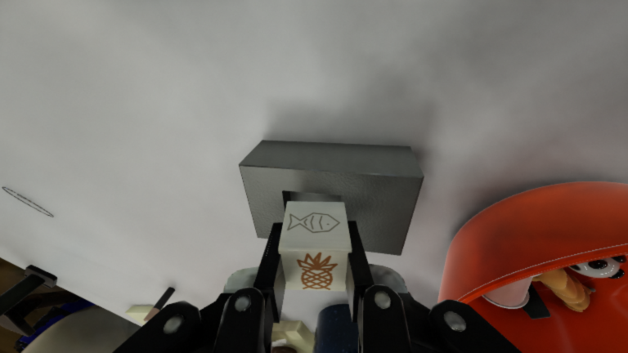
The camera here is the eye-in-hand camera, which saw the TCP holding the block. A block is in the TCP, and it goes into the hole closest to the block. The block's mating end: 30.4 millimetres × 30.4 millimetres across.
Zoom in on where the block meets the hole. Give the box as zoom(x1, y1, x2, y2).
zoom(260, 140, 420, 300)
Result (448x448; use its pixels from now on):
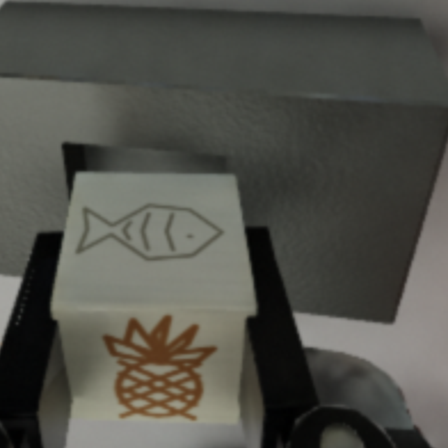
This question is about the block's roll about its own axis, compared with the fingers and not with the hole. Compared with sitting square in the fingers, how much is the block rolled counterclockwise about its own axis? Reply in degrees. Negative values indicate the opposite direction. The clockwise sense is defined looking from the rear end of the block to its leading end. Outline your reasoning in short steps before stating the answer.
Across its leading end, its midline runs from (78, 229) to (230, 231)
Square in the fingers, that would run from (79, 230) to (230, 229)
So it's rolled about 1° clockwise
So: -1
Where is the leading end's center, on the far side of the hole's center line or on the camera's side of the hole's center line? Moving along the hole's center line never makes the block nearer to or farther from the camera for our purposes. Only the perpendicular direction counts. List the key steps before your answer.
Leading end at (154, 230), hole at (145, 211)
Gap along the axis ≈ 9.4 mm
Pushed straight in, it lands at (162, 198)
Its miss has a component of 16.8 px towards the camera
Scale that way ≈ 3.38 px/mm
Offset = 16.8 / 3.38 = 5.0 mm
So: Camera's side
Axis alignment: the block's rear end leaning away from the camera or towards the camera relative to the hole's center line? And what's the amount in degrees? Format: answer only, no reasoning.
2 deg towards
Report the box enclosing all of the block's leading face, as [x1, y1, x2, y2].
[74, 170, 236, 282]
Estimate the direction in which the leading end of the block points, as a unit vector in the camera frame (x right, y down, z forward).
[0.01, -0.54, 0.84]
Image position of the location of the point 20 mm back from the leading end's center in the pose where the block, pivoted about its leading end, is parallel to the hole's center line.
(134, 312)
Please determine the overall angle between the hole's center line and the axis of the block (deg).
10
